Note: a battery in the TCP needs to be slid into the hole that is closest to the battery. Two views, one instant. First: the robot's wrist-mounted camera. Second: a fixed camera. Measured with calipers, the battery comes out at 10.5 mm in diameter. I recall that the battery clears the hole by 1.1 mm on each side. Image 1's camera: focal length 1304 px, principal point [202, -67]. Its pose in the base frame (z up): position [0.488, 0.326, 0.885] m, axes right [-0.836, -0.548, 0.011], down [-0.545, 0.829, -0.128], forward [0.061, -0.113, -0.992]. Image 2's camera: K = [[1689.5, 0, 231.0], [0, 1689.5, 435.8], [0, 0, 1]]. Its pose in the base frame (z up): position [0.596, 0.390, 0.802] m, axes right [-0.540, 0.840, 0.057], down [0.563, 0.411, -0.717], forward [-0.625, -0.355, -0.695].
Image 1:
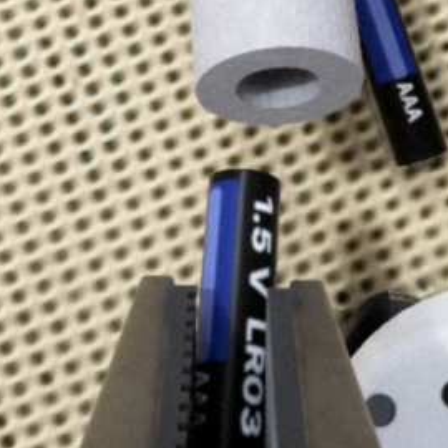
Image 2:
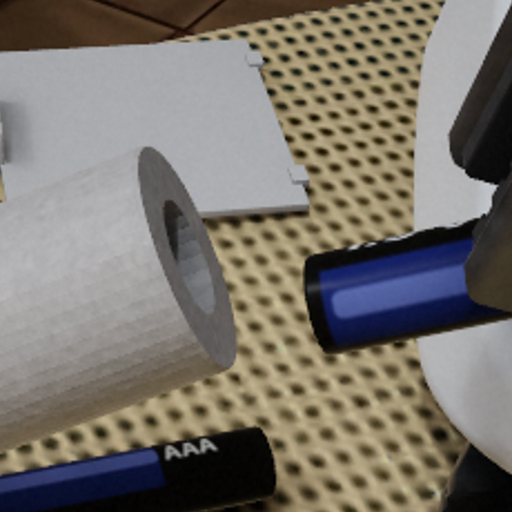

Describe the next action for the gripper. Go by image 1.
Tilt the battery's back end 8 deg right and 4 deg toward the camera, pivoting on its leading end. Shift the battery 6 mm right and 7 mm toward the camera. Then guide it straight in.
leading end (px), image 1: [245, 177]
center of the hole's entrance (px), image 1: [279, 88]
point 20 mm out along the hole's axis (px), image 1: [290, 218]
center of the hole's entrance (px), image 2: [189, 257]
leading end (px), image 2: [314, 307]
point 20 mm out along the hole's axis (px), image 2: [369, 187]
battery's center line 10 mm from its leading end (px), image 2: [408, 286]
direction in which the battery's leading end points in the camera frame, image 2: [-0.94, 0.18, 0.28]
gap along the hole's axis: 10 mm
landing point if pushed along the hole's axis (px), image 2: [222, 341]
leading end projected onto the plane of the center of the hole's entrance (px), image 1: [240, 113]
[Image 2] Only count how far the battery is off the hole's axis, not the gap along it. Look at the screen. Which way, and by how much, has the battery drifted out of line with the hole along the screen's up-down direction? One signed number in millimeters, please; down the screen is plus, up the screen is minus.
+9 mm
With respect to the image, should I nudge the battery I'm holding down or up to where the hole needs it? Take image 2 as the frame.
up
